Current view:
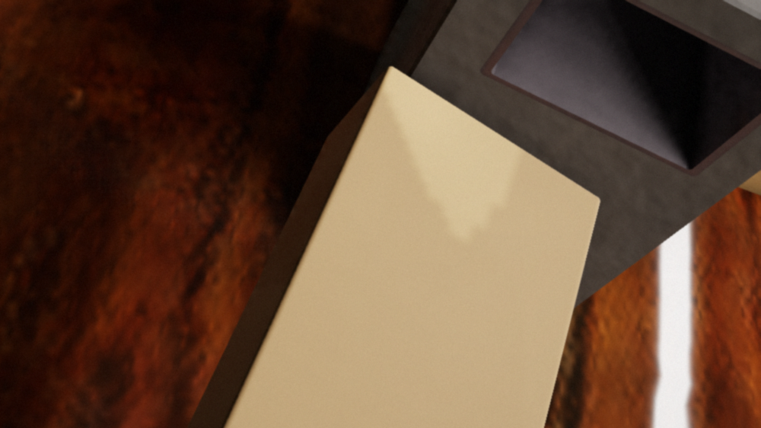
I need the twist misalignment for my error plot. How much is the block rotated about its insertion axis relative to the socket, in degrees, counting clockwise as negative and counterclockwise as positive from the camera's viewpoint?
-7.4°
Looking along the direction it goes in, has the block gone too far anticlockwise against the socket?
No
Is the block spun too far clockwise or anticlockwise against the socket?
clockwise
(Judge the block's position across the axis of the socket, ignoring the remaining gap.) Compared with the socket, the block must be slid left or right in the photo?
Right
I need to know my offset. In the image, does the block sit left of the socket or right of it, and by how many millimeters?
Left of it, 15.5 mm
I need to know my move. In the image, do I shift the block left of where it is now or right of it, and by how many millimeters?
Right of it, 15.5 mm
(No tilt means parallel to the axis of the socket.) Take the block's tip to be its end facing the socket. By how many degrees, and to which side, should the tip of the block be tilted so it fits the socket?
2.9° to the left
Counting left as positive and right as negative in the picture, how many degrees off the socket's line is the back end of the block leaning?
2.9°
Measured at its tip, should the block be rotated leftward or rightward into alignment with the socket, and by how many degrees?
Leftward, 2.9°
